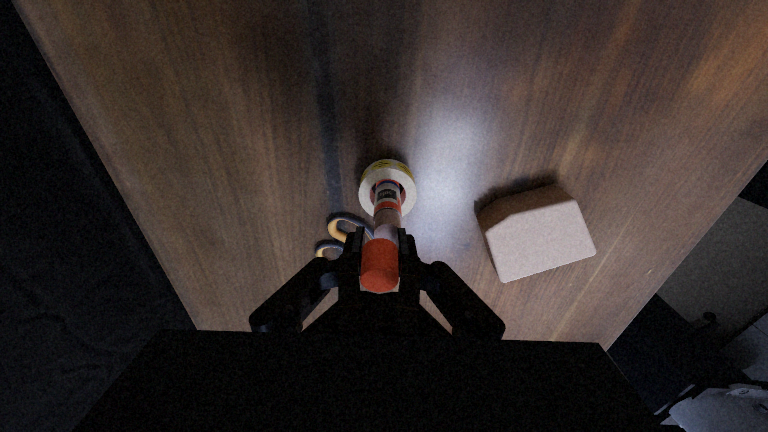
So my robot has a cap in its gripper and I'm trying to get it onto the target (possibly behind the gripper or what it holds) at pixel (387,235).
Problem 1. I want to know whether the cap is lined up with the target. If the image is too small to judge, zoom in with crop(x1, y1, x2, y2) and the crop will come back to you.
crop(320, 210, 420, 310)
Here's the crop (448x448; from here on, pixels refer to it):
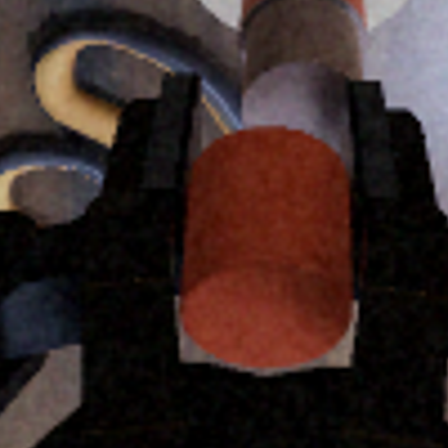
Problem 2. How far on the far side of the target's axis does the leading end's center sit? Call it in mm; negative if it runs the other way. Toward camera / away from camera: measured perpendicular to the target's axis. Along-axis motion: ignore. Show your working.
Leading end at (269, 182), target at (303, 113)
Gap along the axis ≈ 24.6 mm
Pushed straight on, it lands at (272, 98)
Its miss has a component of 13.9 px to the near side
Scale that way ≈ 4.26 px/mm
Offset = 13.9 / 4.26 = 3.3 mm
Answer: -3.3
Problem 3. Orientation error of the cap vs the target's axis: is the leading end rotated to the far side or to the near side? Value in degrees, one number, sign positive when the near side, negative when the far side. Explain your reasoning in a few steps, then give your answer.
If it were straight, the cap would be seen about 40° from end-on
It's seen about 46° from end-on
Its back end leans 46 - 40 = 6° to the far side, so its leading end points to the near side
Answer: +6
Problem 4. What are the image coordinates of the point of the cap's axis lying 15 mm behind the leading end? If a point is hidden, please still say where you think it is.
(267, 250)
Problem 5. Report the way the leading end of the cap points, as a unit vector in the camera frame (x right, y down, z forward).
[0.01, -0.63, 0.78]
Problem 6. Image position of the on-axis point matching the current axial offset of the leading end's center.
(303, 197)
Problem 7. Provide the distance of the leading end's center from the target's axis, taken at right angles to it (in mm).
6.7
